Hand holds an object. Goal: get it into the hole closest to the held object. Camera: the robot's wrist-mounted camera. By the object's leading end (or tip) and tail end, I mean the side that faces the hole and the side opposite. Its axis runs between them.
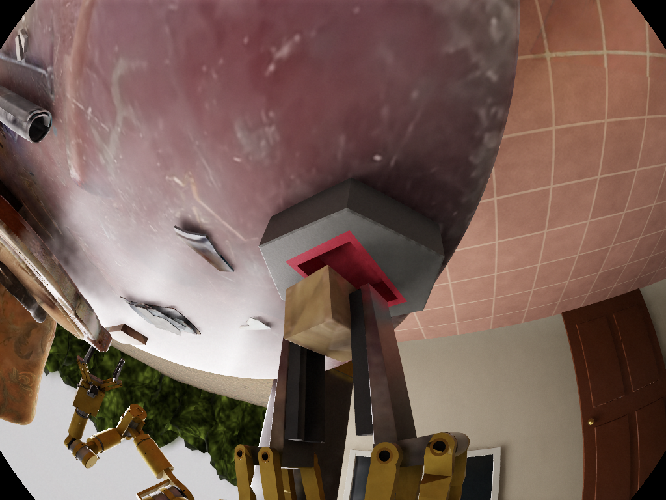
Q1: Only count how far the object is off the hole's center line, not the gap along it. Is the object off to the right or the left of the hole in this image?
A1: The left
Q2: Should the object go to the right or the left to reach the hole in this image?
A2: The right
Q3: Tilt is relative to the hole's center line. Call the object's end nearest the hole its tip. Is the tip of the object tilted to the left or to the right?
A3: The tip is tilted to the left.
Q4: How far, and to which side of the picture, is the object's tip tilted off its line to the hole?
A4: 11° to the left
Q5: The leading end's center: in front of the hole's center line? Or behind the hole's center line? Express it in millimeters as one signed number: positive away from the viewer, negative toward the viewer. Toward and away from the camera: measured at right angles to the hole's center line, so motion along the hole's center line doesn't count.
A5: 4.9
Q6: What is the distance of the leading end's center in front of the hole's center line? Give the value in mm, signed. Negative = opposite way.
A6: -4.9
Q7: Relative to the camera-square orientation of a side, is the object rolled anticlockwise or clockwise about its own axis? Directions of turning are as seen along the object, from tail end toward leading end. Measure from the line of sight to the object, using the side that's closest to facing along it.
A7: anticlockwise
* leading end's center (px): (334, 297)
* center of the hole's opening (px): (350, 283)
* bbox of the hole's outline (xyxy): [299, 241, 396, 312]
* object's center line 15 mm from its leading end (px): (335, 321)
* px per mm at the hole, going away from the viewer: 1.0
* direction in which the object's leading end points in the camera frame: [-0.06, -0.75, 0.66]
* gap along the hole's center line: 7.8 mm
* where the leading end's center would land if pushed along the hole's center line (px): (335, 286)
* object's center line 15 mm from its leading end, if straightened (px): (330, 321)
